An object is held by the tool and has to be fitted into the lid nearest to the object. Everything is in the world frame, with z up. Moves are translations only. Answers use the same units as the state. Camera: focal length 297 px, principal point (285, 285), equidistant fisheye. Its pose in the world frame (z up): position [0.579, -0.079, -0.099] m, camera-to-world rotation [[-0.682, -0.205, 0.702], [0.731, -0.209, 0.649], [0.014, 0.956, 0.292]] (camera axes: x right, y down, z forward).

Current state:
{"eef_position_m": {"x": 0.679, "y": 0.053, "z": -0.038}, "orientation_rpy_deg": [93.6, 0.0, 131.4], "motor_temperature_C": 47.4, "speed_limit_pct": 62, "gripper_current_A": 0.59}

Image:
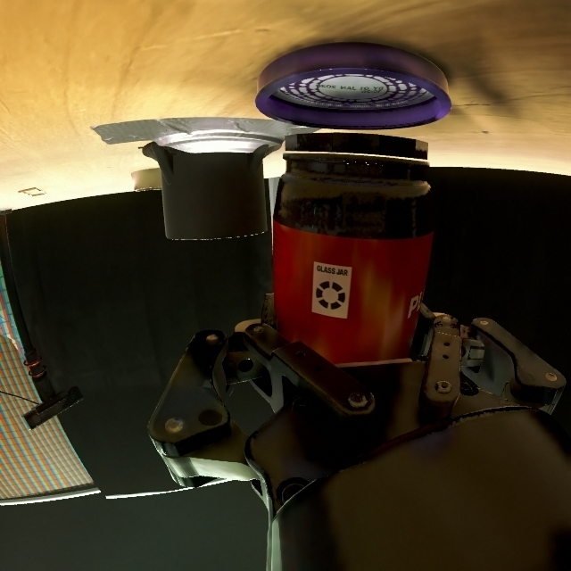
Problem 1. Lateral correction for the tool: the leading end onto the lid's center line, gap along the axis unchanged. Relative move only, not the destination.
{"x": -0.013, "y": -0.021, "z": 0.000}
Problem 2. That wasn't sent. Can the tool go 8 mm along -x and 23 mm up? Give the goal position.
{"x": 0.671, "y": 0.053, "z": -0.015}
